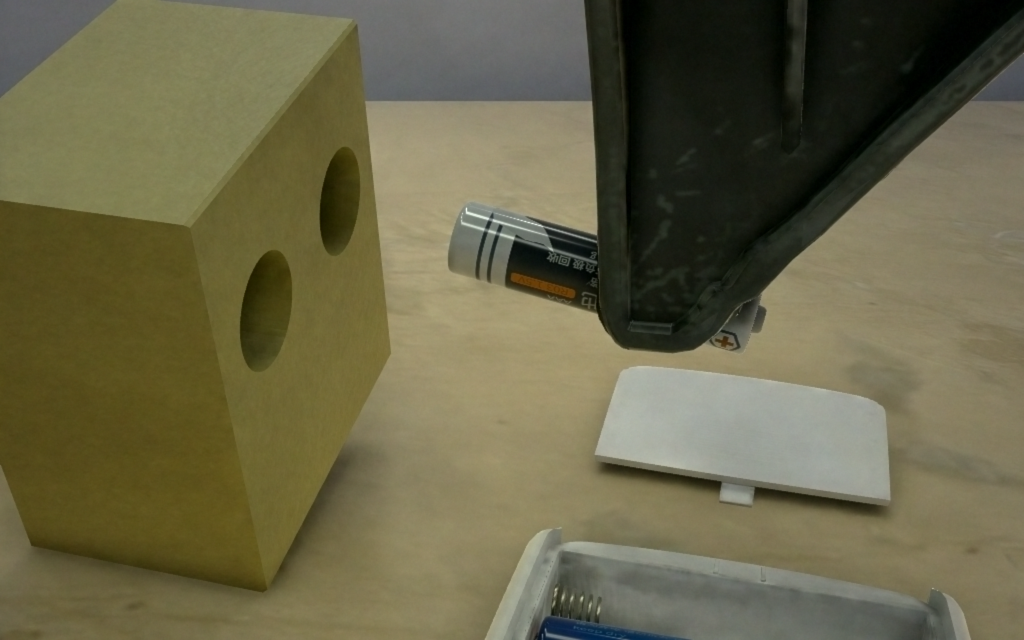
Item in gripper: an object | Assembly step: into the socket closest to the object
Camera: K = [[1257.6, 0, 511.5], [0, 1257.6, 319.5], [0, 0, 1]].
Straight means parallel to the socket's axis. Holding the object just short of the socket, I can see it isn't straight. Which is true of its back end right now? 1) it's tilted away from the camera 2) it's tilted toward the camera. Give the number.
1
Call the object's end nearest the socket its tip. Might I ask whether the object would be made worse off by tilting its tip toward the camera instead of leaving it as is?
Yes
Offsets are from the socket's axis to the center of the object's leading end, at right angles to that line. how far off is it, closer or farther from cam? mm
farther, 1 mm
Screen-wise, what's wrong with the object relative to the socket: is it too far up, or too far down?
It's too far down on the screen.
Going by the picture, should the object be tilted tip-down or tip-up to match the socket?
tip-down
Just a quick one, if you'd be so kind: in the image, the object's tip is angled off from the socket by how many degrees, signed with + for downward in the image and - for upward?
-8°
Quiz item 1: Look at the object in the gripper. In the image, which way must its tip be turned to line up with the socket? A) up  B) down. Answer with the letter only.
B
